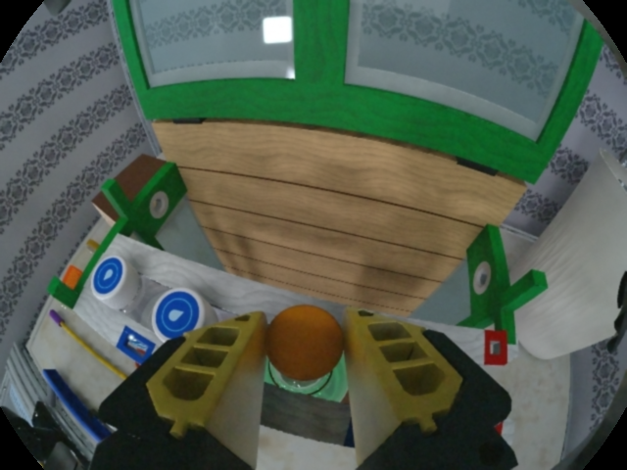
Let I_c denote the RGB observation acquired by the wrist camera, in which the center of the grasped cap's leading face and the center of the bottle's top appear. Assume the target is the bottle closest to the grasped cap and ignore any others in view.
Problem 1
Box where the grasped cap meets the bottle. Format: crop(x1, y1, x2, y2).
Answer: crop(230, 270, 390, 430)
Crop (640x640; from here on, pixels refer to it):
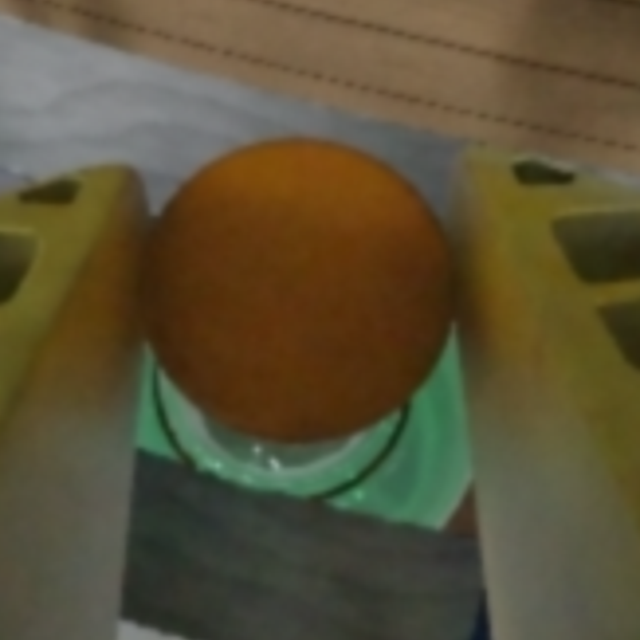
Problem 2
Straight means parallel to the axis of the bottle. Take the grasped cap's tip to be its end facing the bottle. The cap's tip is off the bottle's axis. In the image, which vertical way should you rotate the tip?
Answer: Down
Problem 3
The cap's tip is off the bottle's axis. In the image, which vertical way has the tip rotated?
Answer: Up
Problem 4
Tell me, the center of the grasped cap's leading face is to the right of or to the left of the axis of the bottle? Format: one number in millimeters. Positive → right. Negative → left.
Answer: 2
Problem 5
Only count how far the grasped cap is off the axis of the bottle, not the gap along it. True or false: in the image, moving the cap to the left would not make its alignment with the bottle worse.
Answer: True
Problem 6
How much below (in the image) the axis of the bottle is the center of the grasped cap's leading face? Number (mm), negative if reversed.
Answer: -7
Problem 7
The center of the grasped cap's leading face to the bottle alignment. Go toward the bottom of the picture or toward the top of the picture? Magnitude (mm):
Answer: down, 7 mm
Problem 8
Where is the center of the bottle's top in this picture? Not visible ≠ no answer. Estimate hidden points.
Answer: (276, 368)
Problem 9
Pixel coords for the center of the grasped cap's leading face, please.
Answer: (298, 302)
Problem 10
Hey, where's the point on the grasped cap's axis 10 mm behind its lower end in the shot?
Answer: (297, 289)
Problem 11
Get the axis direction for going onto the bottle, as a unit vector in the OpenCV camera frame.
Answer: [-0.01, 0.60, 0.80]
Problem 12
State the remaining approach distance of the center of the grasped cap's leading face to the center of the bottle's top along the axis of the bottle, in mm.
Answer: Can't tell exactly when looking along the axis: about 0 to 8 mm. A look from the side would settle it.
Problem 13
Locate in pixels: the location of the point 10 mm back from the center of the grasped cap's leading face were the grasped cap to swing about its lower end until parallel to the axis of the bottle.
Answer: (296, 283)
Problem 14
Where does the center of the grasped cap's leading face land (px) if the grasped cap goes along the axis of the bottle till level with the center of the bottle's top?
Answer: (299, 307)
